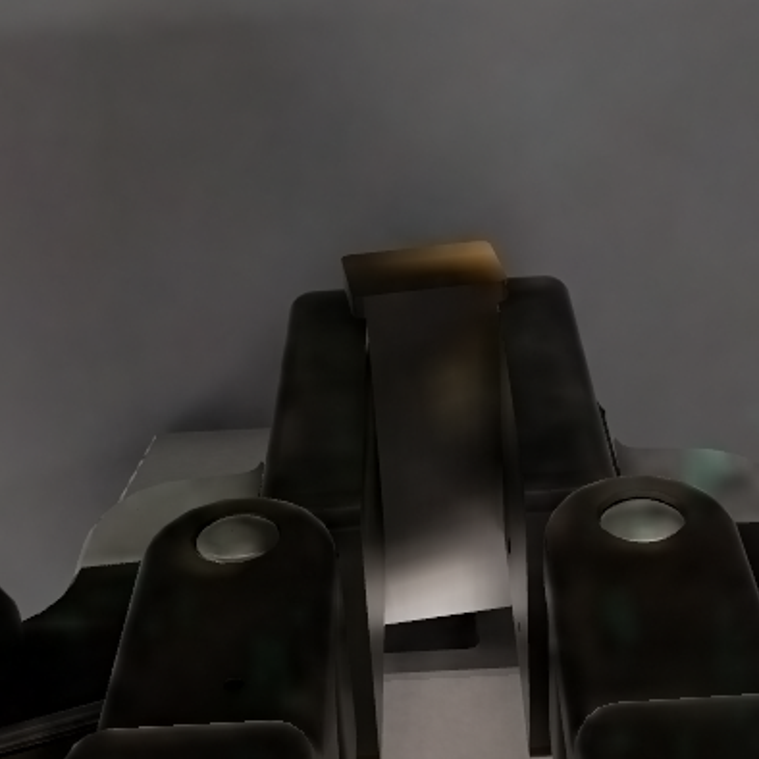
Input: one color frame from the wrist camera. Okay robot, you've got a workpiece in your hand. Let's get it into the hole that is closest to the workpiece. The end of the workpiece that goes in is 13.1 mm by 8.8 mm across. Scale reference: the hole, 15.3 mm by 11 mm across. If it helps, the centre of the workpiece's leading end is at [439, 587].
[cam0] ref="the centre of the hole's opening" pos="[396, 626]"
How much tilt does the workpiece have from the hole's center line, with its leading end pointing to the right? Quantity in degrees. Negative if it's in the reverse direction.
0

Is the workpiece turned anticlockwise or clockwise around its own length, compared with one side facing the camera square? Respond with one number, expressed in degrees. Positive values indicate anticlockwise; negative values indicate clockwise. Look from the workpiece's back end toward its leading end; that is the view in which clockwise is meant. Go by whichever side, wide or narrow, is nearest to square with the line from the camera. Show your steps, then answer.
Across its leading end, its midline runs from [368, 597] to [509, 578]
Square to the camera, that would run from [367, 591] to [511, 583]
So it's rolled about 8° anticlockwise
Answer: 8

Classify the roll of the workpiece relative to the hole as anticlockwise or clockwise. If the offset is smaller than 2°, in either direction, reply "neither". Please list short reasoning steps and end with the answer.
Across its leading end, its midline runs from [368, 597] to [509, 578]
Matched to the hole, that would run from [367, 590] to [511, 584]
So it's rolled about 10° anticlockwise
Answer: Anticlockwise

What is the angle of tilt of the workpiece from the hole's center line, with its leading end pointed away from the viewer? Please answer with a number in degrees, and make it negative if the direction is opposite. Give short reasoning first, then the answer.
If it were straight, the workpiece would be seen about 67° from end-on
It's seen about 56° from end-on
Its back end leans 67 - 56 = 11° toward the viewer, so its leading end points away from the viewer
Answer: 11

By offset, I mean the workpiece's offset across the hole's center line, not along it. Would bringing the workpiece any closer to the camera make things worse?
Yes

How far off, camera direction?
2.8 mm too close to the camera.

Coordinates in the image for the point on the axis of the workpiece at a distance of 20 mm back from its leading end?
[429, 392]

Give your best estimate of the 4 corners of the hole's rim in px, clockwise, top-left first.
[319, 605], [477, 597], [479, 648], [309, 656]

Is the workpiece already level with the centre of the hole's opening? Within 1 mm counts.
No

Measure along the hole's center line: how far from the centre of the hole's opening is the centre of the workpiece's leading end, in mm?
4.7 mm

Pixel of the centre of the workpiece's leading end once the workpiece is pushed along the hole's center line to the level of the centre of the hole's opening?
[442, 636]

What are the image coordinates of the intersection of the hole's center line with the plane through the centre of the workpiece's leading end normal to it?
[393, 578]
